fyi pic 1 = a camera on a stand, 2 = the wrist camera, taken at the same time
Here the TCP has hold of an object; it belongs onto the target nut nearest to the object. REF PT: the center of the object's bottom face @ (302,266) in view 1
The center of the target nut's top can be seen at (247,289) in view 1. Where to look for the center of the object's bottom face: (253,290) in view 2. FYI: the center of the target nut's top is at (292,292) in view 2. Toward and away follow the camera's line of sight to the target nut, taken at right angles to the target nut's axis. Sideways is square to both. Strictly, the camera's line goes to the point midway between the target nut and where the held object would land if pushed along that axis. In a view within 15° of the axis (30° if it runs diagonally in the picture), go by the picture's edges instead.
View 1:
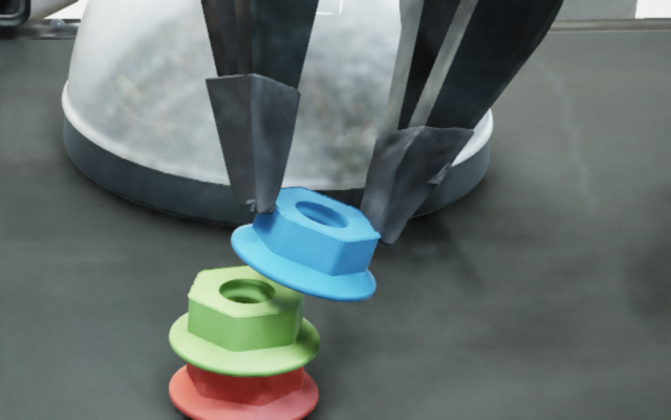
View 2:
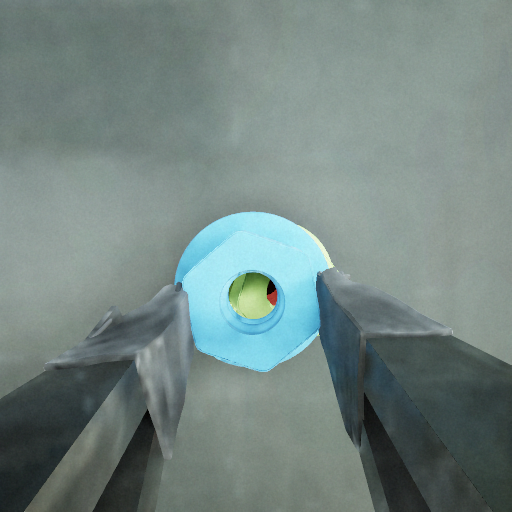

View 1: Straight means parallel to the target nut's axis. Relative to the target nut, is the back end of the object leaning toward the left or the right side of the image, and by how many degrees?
Toward the right side, 17 degrees
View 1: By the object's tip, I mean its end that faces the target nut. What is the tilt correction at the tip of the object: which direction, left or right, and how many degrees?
Right, 17°
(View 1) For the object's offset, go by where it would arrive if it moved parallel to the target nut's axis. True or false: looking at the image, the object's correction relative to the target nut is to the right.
False
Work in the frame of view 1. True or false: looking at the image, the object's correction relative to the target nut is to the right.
False
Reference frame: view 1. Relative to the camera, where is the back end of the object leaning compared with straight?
Away from the camera
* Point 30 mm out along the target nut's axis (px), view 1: (253,166)
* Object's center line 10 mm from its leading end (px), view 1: (317,226)
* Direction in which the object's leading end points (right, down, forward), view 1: [-0.35, 0.89, 0.31]
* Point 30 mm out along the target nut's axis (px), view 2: (353,320)
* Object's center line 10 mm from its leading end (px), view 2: (252,299)
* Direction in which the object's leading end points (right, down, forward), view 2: [0.01, -0.11, 0.99]
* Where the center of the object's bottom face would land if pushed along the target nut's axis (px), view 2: (245,285)
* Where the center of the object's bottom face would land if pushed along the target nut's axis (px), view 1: (300,293)
